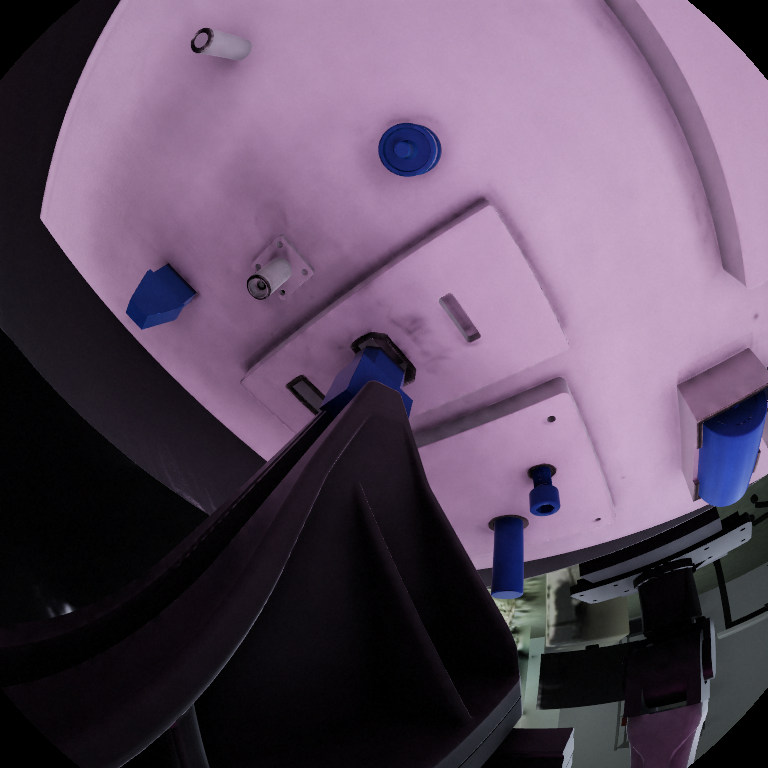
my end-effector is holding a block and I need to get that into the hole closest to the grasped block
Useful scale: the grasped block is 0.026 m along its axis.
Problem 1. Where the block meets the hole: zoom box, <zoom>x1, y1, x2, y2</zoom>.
<zoom>330, 310, 430, 410</zoom>
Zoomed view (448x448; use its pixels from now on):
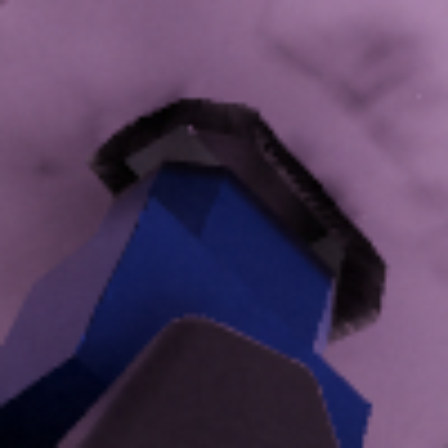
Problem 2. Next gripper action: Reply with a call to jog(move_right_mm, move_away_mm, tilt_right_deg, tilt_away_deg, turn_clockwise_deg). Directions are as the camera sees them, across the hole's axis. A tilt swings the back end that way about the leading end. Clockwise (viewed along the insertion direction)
jog(-0.1, -0.2, 1, 0, 0)
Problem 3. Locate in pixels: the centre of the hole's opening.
(246, 223)
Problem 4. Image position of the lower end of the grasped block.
(239, 249)
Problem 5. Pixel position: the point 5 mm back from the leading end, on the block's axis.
(223, 291)
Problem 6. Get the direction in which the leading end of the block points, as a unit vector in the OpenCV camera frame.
[0.22, -0.62, 0.75]
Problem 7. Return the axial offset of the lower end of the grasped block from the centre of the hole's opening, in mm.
3
